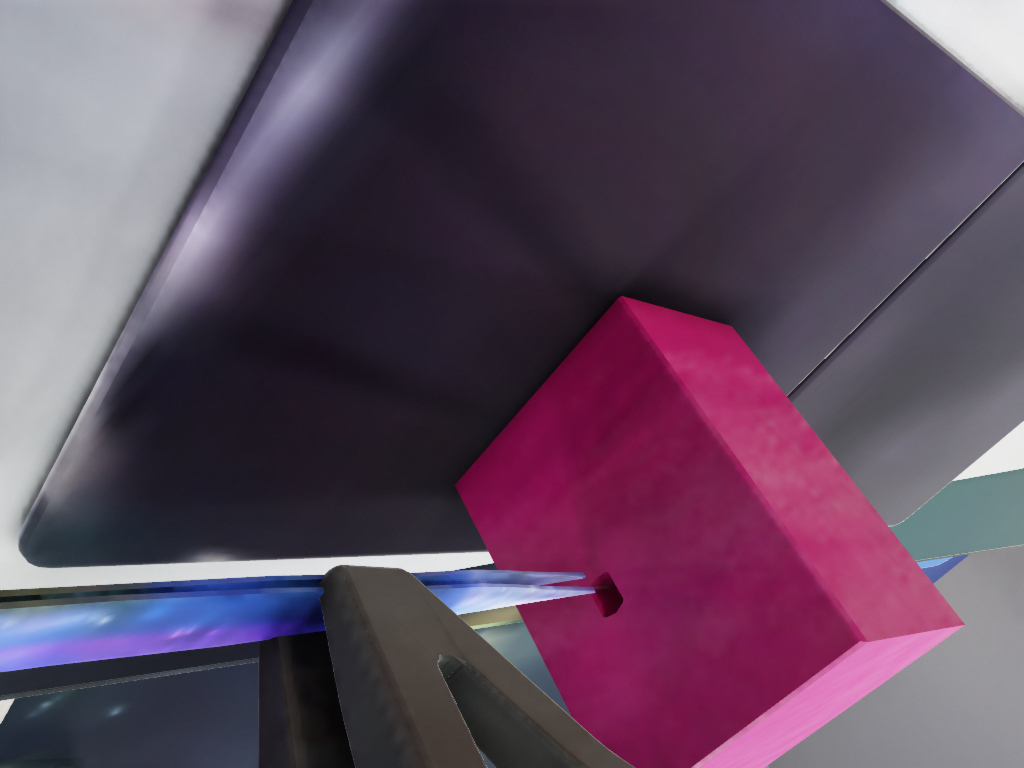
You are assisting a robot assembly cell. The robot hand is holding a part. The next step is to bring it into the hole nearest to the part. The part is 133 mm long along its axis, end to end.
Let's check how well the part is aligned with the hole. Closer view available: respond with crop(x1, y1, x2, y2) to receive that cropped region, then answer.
crop(420, 450, 660, 690)
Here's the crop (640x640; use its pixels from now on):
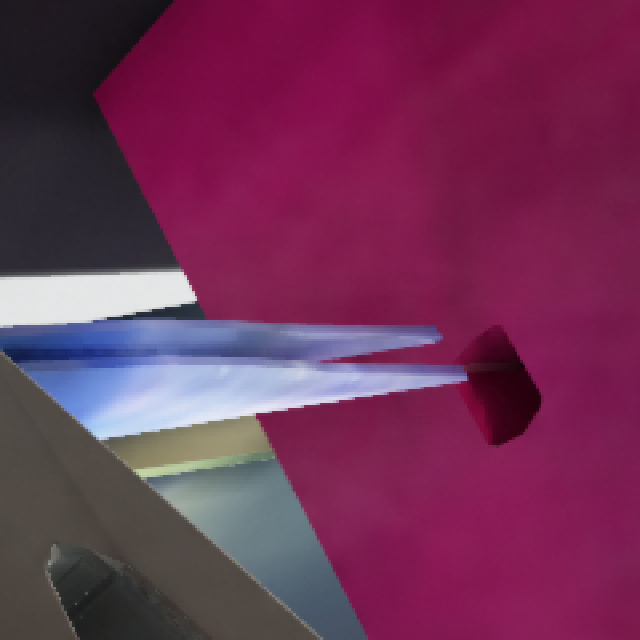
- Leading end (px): x=448, y=354
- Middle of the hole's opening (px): x=496, y=388
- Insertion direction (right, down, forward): [0.70, 0.11, 0.71]
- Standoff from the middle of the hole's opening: 0.24 cm
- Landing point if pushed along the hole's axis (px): x=469, y=352
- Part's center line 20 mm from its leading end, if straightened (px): x=252, y=365

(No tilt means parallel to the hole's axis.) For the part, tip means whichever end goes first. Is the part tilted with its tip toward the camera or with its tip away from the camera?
It's tilted 17° with its tip away from the camera.

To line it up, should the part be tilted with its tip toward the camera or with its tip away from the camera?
Tilt it 17° with its tip toward the camera.

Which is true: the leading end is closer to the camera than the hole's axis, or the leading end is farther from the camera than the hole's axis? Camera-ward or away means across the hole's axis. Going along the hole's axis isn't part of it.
Farther

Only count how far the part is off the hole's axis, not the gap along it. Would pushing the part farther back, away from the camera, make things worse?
Yes

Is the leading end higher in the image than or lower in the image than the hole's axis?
Higher

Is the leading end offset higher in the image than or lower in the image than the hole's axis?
Higher

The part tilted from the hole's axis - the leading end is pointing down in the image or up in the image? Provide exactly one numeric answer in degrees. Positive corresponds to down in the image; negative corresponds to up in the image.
-1
